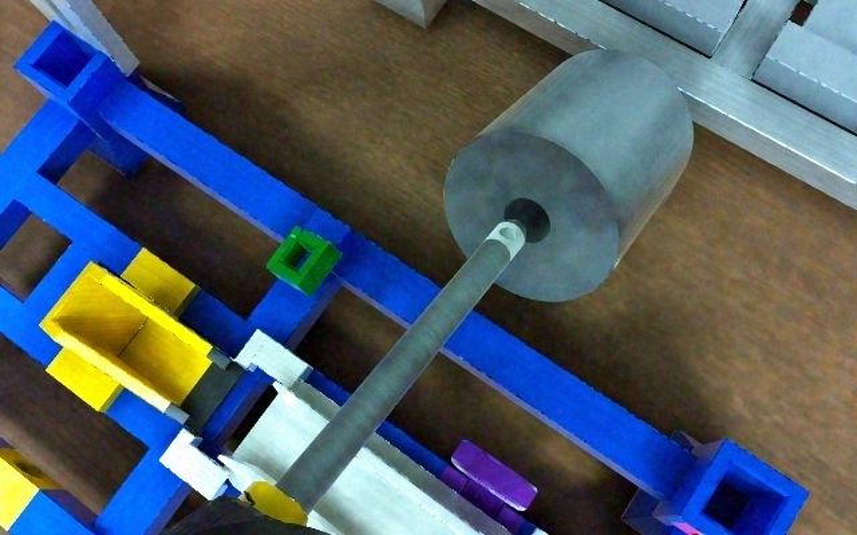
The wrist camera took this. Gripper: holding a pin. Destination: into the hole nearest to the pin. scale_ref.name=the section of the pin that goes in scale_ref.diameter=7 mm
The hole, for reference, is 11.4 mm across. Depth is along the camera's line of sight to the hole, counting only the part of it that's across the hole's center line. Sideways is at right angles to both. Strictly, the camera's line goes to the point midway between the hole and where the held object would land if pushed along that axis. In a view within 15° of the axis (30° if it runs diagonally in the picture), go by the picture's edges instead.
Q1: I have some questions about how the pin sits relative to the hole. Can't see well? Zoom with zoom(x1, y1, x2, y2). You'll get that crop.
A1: zoom(440, 190, 580, 330)
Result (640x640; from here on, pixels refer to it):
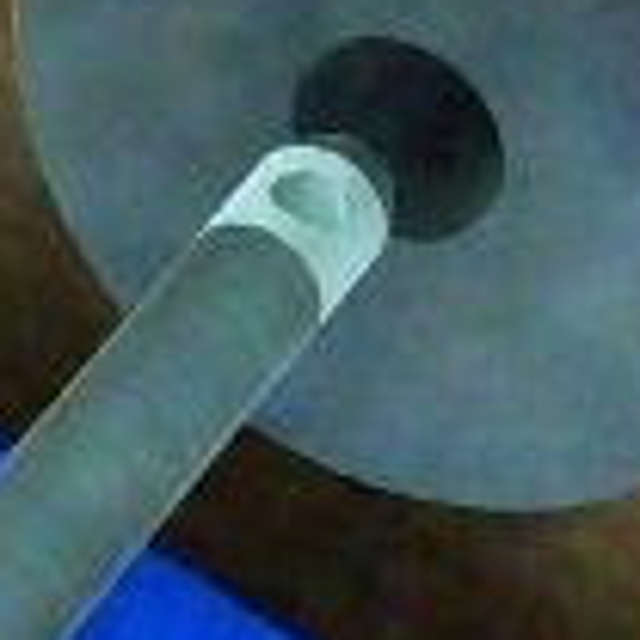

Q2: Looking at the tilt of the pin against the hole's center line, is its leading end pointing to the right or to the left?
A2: left

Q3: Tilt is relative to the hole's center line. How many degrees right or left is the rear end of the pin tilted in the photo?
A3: 2° right.

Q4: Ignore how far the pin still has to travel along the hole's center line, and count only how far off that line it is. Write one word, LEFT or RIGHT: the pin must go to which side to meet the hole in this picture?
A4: RIGHT

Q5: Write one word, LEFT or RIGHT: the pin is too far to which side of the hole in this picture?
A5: LEFT

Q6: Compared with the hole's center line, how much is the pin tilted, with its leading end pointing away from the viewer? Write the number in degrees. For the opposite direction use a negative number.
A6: -1

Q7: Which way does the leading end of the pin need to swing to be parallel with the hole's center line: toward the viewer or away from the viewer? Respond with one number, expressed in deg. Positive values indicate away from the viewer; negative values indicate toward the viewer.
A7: 1

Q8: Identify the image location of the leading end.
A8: (349, 172)

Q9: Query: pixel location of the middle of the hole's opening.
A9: (396, 140)

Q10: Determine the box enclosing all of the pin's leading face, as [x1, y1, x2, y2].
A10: [295, 121, 403, 222]

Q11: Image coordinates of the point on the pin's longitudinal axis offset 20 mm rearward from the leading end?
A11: (159, 399)

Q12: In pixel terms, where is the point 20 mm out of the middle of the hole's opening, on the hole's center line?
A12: (206, 346)

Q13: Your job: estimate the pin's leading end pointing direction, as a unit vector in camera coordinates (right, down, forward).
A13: [0.49, -0.54, 0.68]

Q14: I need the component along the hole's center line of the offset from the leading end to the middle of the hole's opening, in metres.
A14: 0.0041

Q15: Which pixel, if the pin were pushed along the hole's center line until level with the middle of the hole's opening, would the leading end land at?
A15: (386, 132)
